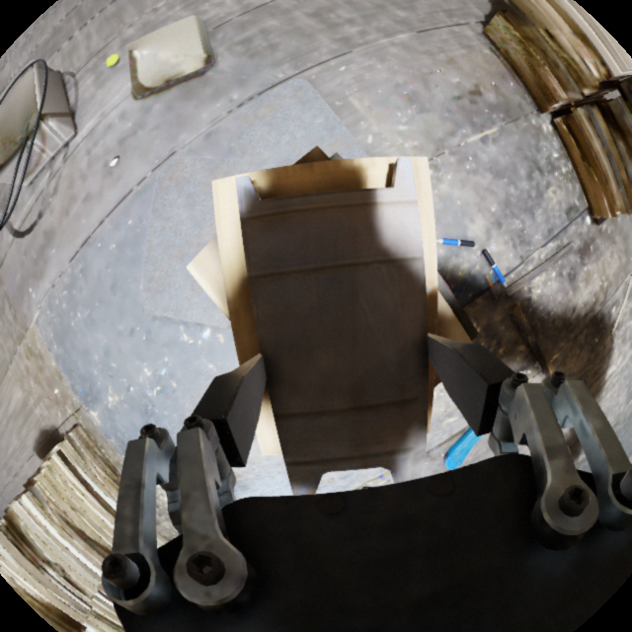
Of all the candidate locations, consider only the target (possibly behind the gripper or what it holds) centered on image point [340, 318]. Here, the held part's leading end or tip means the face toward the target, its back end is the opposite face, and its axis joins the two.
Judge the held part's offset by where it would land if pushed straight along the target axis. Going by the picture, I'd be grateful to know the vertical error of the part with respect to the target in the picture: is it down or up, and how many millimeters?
Down, 7.4 mm
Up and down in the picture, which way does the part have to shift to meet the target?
Up
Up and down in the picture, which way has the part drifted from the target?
Down
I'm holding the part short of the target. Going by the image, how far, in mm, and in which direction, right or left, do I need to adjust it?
2.5 mm, left
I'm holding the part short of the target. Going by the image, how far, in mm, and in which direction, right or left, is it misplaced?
2.5 mm, right
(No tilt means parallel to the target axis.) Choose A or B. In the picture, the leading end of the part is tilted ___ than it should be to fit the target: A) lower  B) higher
A
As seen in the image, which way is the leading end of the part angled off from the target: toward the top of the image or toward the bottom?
bottom
